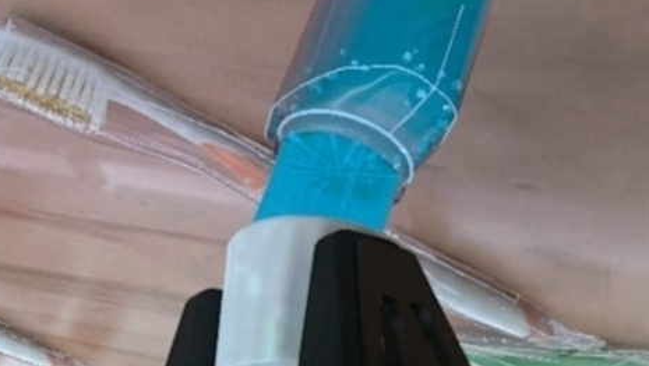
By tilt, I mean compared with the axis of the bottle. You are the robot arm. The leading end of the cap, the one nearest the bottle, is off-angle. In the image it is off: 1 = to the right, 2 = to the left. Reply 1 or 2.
2
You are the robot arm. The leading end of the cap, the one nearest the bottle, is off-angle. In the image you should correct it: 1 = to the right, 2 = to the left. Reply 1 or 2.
1
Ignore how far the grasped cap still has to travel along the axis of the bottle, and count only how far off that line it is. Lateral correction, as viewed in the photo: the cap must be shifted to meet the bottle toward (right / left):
Left
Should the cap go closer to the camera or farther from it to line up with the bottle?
Farther
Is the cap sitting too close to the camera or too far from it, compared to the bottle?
Too close
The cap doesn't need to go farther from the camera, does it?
Yes, it does.
